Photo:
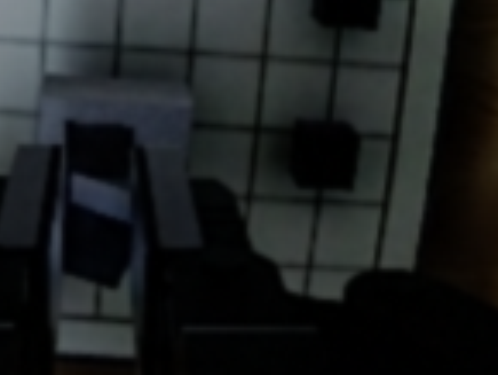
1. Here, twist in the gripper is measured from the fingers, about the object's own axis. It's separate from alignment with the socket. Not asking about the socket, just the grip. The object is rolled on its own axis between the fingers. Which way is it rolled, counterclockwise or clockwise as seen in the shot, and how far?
Clockwise, 20°
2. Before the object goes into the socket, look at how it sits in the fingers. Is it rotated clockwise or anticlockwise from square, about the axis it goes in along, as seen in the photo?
It's rotated clockwise from square.
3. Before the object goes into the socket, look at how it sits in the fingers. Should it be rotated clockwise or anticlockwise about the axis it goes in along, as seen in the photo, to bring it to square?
It should be rotated anticlockwise.
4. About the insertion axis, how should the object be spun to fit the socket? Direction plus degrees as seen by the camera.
CCW 17°
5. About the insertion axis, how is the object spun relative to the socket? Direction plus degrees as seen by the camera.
CW 17°
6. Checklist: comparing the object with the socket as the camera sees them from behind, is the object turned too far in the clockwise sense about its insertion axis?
Yes
